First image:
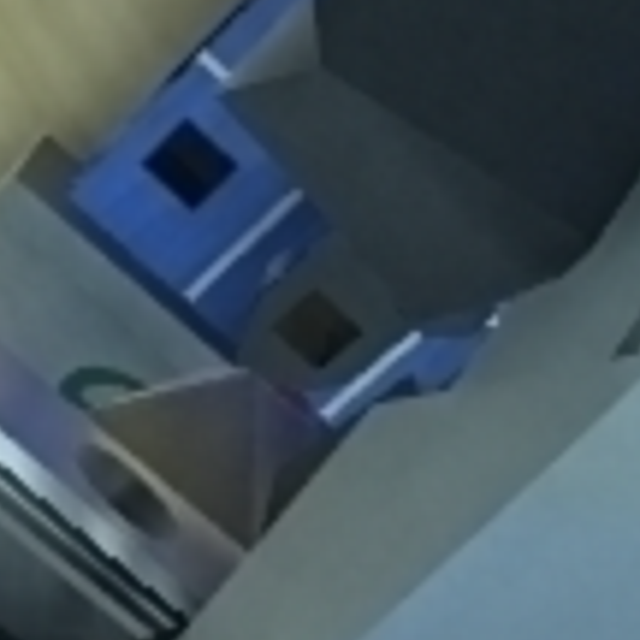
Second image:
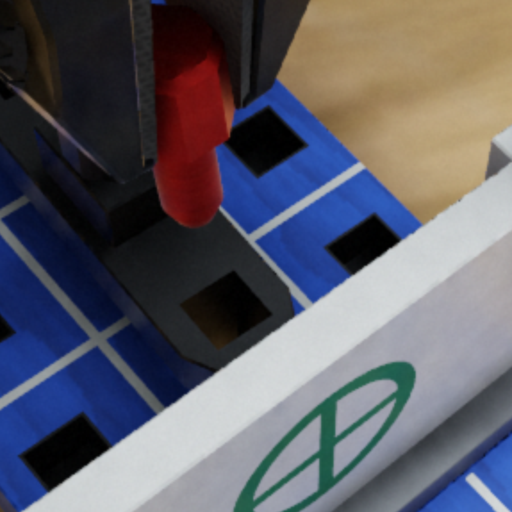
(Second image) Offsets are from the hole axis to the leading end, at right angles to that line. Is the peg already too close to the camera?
No

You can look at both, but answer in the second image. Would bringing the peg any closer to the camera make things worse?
No

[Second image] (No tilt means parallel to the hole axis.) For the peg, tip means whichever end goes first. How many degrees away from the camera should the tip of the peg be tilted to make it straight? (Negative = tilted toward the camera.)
3.7°

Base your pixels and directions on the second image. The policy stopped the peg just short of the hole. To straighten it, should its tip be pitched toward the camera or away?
Its tip should be pitched away from the camera.

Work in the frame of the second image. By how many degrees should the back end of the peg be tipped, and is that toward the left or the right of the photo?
3.7°, toward the right.

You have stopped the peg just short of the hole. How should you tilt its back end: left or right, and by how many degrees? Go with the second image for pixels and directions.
Right, 3.7°

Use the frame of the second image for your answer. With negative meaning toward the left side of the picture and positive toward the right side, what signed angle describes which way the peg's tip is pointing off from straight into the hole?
+3.7°

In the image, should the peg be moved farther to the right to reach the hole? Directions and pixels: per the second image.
Yes

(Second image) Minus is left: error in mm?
-2.4 mm
